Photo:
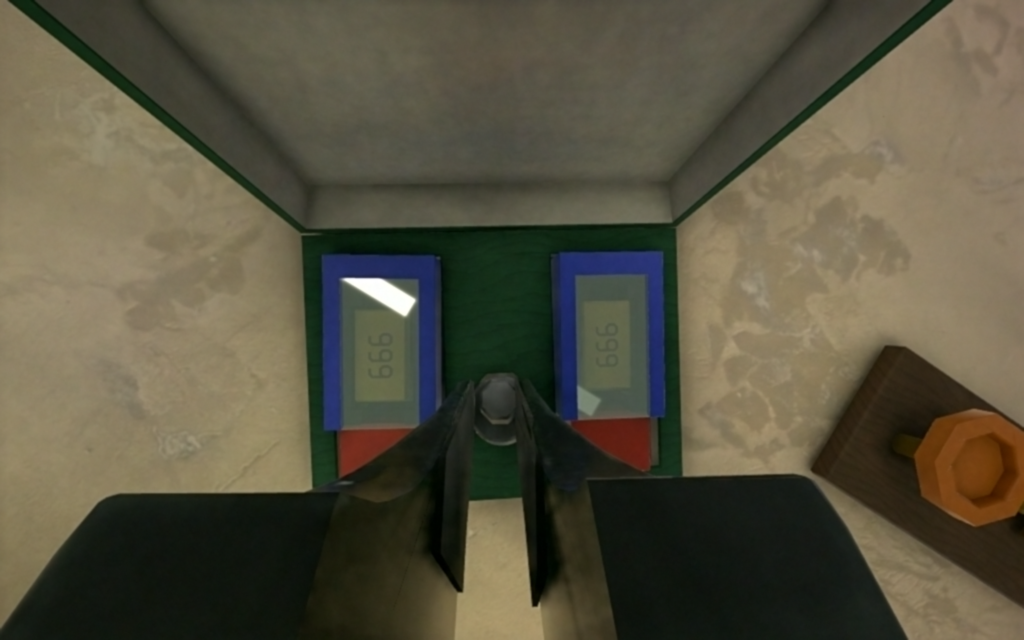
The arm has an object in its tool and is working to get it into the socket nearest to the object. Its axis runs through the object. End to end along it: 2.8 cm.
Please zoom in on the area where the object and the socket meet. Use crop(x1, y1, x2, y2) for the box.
crop(430, 340, 590, 500)
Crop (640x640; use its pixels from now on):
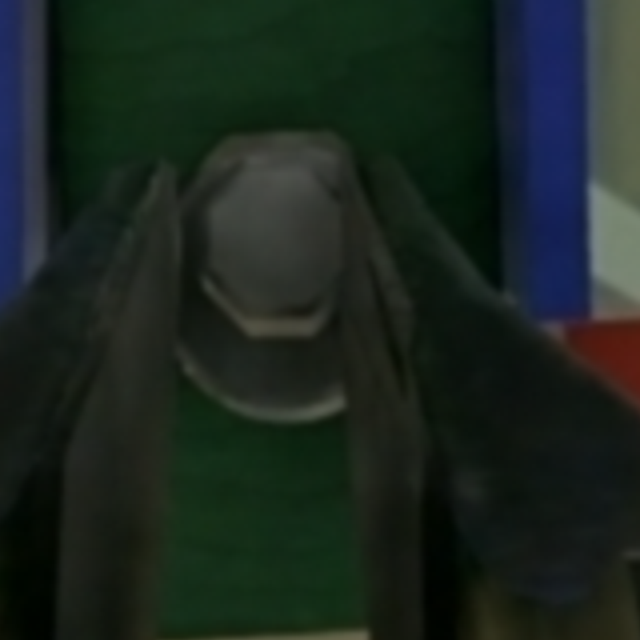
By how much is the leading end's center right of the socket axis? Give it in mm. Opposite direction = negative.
0
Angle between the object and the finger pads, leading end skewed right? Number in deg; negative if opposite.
0
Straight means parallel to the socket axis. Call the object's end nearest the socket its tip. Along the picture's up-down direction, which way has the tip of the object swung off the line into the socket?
Downward
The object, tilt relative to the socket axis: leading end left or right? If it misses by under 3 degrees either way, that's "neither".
right
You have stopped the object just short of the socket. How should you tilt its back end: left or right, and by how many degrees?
Right, 4°
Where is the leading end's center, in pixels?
[287, 294]
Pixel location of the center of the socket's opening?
[284, 259]
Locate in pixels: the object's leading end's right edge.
[410, 290]
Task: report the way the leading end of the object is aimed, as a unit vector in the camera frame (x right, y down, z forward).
[0.01, 0.40, 0.91]
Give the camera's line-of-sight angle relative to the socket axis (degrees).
14
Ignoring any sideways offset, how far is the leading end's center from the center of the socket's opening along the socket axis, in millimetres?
Unclear from nearly end-on: about 6 to 25 mm. A side view would help.
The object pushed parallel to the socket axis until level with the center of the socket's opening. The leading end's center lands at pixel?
[282, 261]
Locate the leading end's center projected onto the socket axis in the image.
[290, 292]
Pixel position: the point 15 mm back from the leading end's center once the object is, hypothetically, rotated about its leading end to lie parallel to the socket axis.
[294, 334]
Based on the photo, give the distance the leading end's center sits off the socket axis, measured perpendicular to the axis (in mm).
0
